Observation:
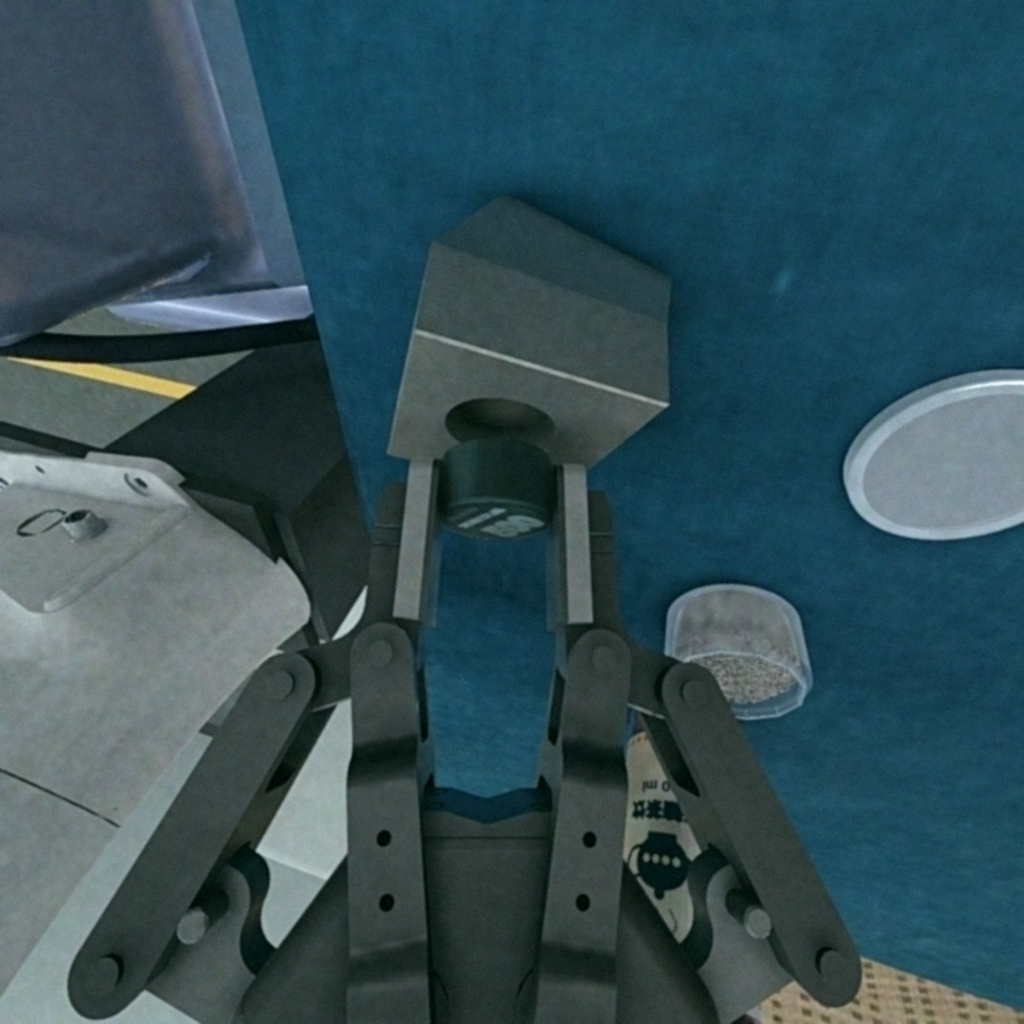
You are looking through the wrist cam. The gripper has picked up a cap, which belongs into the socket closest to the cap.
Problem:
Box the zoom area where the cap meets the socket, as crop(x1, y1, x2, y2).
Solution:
crop(410, 380, 600, 570)
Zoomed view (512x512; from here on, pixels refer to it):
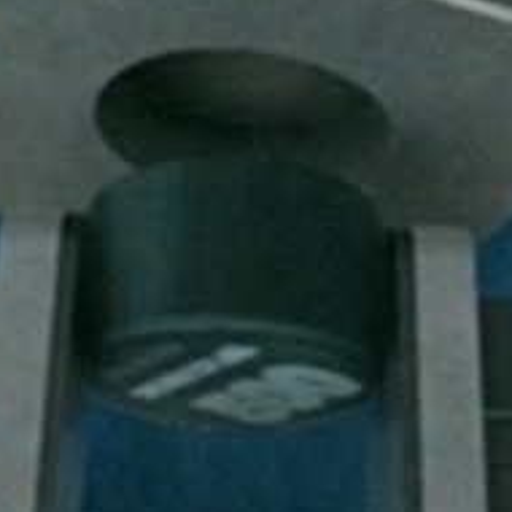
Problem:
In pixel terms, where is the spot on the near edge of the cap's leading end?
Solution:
(244, 154)
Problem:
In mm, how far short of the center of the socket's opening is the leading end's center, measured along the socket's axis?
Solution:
9.9 mm
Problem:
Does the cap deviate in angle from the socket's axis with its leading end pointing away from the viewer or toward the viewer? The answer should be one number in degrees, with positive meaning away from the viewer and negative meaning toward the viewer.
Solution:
0
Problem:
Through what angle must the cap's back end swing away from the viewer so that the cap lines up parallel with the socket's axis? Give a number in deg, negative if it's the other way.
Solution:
0
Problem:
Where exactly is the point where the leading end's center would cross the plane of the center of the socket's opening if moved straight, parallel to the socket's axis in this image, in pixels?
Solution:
(246, 134)
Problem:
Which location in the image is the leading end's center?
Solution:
(236, 227)
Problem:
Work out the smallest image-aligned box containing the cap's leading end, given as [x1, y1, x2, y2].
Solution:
[85, 154, 385, 286]
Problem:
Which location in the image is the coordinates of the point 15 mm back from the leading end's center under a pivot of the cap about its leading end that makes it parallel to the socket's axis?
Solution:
(219, 379)
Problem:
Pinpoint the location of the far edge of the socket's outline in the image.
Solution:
(237, 201)
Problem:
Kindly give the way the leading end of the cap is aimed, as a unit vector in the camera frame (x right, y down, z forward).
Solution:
[0.02, -0.94, 0.34]
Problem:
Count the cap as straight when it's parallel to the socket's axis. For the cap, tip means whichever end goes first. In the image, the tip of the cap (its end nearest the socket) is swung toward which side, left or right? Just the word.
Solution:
left
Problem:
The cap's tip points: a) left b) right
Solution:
a
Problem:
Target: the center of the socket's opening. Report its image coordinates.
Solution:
(244, 134)
